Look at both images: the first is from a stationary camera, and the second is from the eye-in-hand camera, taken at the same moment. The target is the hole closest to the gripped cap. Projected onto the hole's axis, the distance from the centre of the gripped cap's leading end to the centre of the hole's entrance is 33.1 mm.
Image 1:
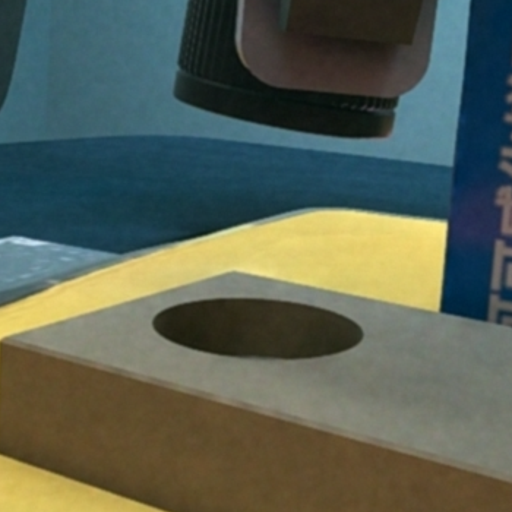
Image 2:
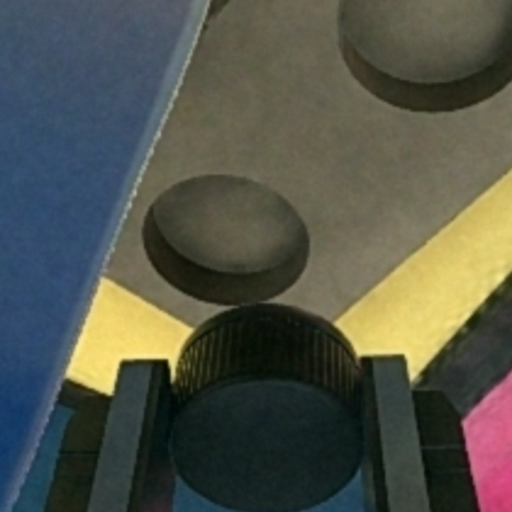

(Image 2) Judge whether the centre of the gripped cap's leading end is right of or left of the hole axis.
right

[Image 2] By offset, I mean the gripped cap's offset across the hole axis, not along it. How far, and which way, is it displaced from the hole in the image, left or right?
11.2 mm right

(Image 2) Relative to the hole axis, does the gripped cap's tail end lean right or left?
right

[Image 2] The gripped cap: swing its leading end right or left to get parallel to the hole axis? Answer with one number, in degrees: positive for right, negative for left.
3.0

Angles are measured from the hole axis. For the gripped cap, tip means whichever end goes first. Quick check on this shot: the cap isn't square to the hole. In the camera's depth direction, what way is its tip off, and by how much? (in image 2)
Away from the camera, 5.8°

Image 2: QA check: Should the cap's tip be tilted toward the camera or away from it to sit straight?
The tip should be tilted 5.8° toward the camera.
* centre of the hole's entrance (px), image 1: (259, 325)
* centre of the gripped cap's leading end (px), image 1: (283, 115)
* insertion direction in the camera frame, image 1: [-0.09, 0.99, 0.14]
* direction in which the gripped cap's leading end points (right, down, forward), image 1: [-0.20, 0.96, 0.19]
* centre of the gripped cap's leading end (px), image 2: (268, 374)
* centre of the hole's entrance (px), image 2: (225, 243)
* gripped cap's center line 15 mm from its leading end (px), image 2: (265, 441)
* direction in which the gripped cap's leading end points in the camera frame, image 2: [0.02, -0.53, 0.85]
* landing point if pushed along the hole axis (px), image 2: (284, 248)
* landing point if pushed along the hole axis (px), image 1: (265, 348)
